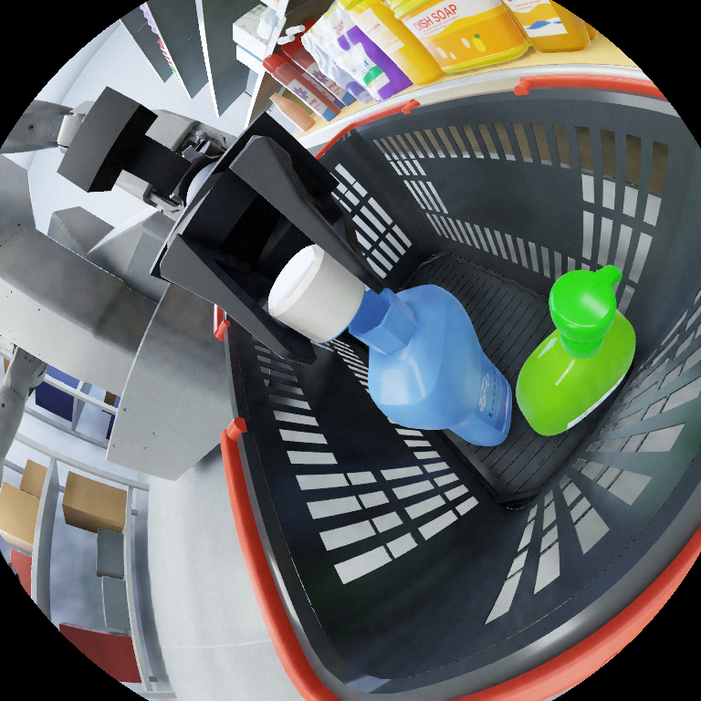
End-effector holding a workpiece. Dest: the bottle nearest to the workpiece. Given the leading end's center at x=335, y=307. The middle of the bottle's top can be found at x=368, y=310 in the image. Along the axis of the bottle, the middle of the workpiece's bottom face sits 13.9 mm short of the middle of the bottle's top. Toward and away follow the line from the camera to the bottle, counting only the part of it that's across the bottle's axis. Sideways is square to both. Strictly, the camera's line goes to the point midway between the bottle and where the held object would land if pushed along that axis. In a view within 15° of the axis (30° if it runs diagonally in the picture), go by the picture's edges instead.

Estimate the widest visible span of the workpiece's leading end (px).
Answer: 79 px

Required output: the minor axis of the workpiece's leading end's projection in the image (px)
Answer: 38 px

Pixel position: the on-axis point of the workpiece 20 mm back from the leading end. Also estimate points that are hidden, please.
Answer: x=293, y=278

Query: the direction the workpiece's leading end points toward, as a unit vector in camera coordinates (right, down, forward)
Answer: [0.68, 0.43, 0.59]

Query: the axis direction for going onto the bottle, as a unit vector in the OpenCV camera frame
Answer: [0.66, 0.40, 0.63]

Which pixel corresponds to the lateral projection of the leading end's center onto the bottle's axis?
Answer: x=345, y=292

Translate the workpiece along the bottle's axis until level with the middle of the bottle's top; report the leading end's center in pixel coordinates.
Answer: x=359, y=325
